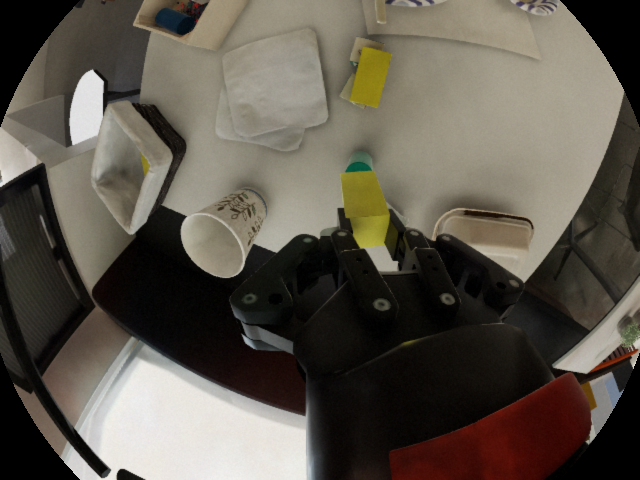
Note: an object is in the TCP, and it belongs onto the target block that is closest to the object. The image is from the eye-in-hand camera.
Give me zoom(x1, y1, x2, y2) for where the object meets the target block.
zoom(280, 140, 410, 270)
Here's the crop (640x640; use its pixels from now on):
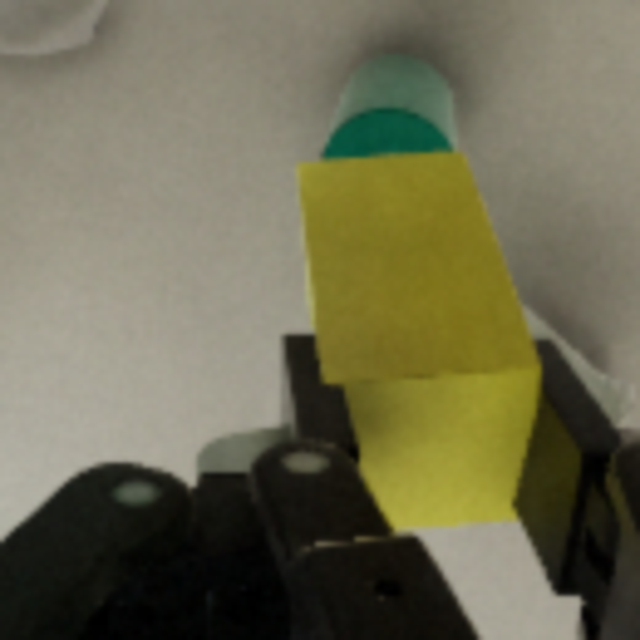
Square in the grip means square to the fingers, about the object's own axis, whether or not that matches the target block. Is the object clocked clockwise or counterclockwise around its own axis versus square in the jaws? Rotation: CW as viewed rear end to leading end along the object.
counterclockwise
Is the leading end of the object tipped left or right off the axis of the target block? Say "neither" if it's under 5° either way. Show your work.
Leading end at (383, 226)
50 mm back along its center line: (422, 406)
If it were straight, that would be at (368, 344)
The difference has a component of 62.7 px right
At about 7.01 px/mm, that's 62.7 / 7.01 = 8.9 mm
Its rear end leans asin(8.9 / 50) = 10° that way, so its leading end points left
So: left
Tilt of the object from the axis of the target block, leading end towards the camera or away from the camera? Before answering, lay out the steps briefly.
Leading end at (383, 226)
50 mm back along its center line: (422, 406)
If it were straight, that would be at (368, 344)
The difference has a component of 60.3 px away from the camera
At about 6.27 px/mm, that's 60.3 / 6.27 = 9.6 mm
Its rear end leans asin(9.6 / 50) = 11° that way, so its leading end points towards the camera
So: towards
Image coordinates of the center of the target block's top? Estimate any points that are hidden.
(388, 175)
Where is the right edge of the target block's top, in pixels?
(458, 184)
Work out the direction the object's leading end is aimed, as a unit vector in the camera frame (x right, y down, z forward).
[0.01, -0.70, 0.71]
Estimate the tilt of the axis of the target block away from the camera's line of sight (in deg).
17°
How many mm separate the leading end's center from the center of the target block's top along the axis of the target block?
Can't tell exactly from this far: about 11 to 35 mm. A closer look would help.
